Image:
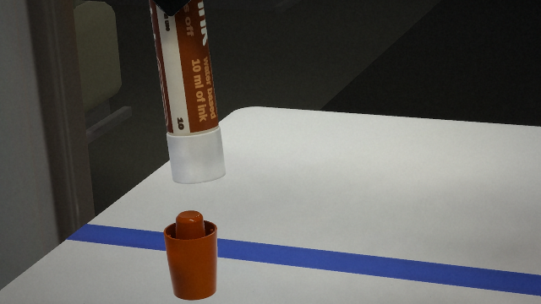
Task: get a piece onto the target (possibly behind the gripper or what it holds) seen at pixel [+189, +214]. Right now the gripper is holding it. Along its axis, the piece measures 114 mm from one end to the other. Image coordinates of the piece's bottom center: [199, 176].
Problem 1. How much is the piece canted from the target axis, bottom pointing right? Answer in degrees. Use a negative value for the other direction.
3
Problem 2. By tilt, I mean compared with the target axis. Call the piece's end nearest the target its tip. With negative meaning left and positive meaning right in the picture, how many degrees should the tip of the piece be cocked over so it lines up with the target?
-3°
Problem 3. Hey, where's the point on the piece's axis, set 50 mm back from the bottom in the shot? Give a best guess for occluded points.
[179, 28]
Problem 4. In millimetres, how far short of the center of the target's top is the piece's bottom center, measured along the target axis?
11.5 mm
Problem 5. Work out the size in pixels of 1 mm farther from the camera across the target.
1.1
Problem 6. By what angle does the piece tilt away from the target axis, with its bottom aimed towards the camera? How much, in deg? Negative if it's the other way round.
6
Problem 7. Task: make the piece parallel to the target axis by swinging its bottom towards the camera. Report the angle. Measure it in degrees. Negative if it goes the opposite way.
-6
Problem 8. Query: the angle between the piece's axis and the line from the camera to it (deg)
76 degrees
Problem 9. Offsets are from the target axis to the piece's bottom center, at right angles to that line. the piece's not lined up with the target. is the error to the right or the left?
to the right
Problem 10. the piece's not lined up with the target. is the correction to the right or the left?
to the left
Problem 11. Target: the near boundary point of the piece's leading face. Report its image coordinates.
[199, 183]
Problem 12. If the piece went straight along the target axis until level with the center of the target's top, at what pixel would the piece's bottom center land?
[201, 209]
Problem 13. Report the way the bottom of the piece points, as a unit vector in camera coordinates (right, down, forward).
[0.12, 0.97, 0.23]
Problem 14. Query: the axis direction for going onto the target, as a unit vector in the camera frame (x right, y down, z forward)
[0.05, 0.94, 0.33]
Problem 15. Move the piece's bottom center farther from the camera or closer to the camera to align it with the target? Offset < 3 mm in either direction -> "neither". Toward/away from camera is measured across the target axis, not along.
closer
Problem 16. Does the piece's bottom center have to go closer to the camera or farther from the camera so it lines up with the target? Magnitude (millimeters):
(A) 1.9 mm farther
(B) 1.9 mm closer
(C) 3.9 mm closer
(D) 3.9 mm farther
C
